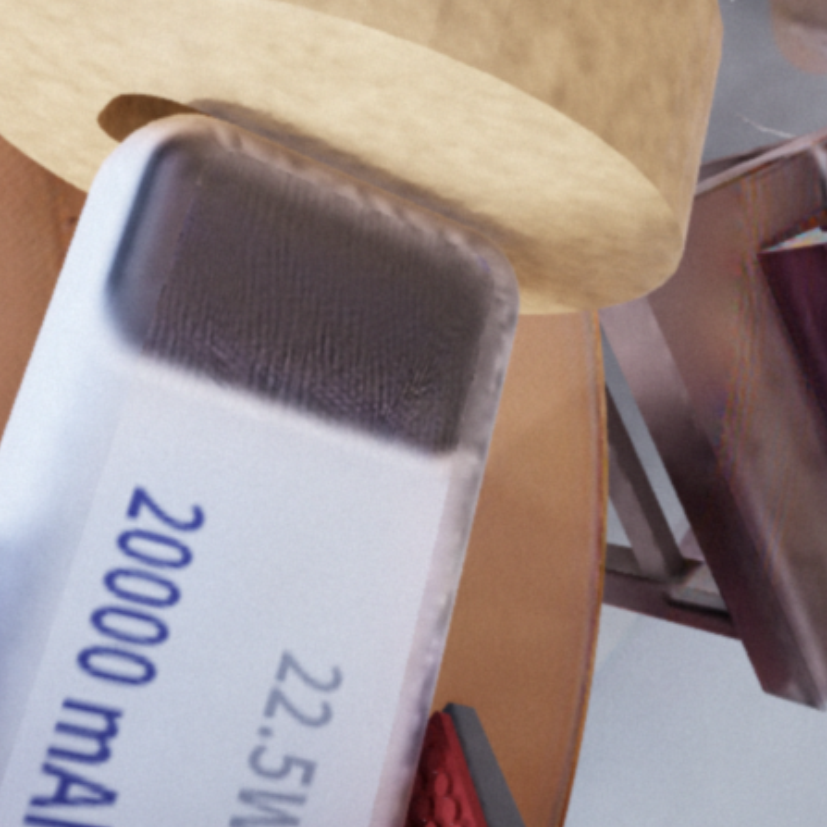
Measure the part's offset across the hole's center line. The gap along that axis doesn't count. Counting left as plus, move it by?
4.5 mm
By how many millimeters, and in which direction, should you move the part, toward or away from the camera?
10.3 mm away from the camera
